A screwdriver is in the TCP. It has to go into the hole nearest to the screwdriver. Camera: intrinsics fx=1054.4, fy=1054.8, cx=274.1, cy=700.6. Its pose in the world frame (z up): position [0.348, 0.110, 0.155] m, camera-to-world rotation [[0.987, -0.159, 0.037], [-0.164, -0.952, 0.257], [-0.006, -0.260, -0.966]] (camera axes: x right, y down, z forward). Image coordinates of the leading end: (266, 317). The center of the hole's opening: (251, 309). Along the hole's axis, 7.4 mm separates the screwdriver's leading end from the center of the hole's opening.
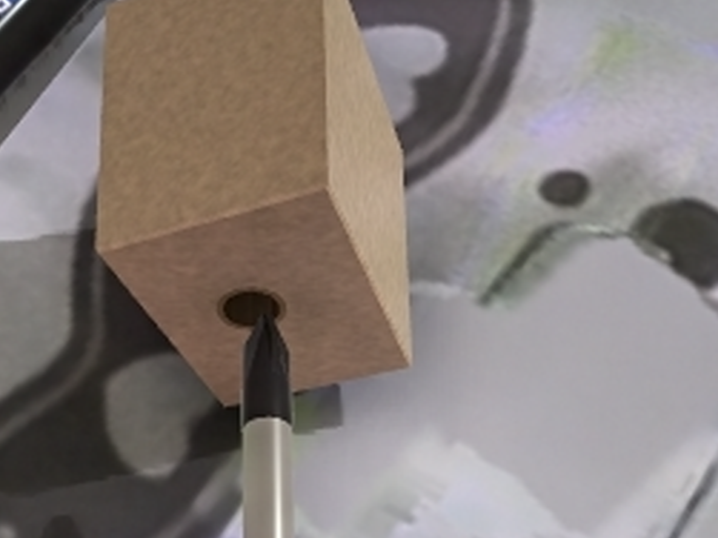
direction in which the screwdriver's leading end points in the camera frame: [-0.01, -0.95, 0.31]
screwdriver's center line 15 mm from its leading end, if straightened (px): (266, 421)
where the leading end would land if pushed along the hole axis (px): (265, 267)
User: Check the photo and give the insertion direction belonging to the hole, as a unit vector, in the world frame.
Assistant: [0.16, 0.99, 0.00]
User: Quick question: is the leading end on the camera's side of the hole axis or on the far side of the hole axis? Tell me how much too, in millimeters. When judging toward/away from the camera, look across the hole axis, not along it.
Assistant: 8.9 mm to the camera's side
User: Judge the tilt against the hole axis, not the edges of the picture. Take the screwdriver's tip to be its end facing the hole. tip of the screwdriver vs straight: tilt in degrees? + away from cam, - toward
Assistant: +3°
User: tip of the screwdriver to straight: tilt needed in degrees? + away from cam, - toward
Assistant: -3°
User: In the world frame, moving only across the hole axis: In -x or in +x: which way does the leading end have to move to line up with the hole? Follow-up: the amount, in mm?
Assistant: 2.1 mm -x
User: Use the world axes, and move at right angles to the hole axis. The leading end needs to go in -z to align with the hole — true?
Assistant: yes
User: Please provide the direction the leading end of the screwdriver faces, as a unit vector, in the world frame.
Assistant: [0.15, 0.99, -0.06]
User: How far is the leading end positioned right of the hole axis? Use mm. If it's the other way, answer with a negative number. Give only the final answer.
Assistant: 2.0
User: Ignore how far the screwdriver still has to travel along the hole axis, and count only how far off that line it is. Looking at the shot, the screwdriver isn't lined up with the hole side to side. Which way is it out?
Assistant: Right
